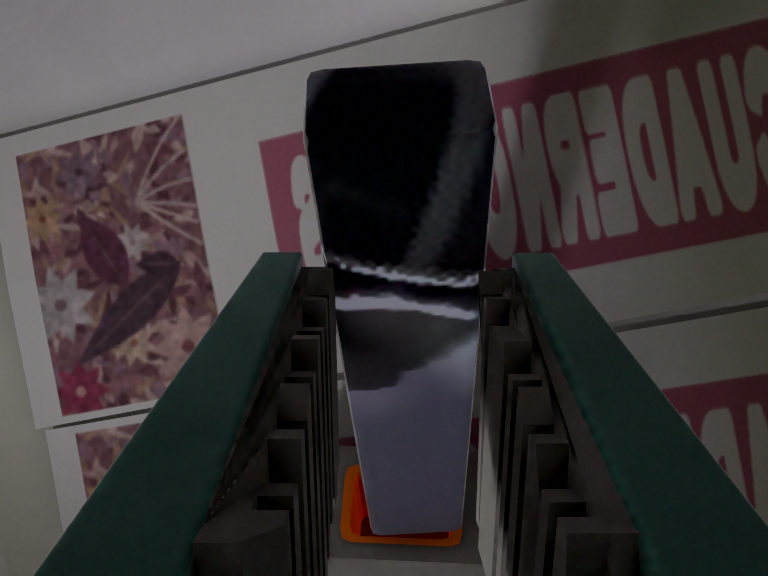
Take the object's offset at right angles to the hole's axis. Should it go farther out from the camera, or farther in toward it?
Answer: Farther out from the camera, 1.9 mm.
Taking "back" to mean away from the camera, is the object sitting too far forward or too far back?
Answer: too far forward
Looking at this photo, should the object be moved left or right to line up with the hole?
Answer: It should be moved left.
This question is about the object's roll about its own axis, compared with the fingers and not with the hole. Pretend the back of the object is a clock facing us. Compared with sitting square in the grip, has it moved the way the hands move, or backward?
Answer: It has moved backward, 3°.
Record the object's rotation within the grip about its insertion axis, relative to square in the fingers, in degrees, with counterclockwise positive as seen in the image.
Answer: +3°
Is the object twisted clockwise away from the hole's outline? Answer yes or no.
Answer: No
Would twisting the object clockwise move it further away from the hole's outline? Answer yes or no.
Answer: No
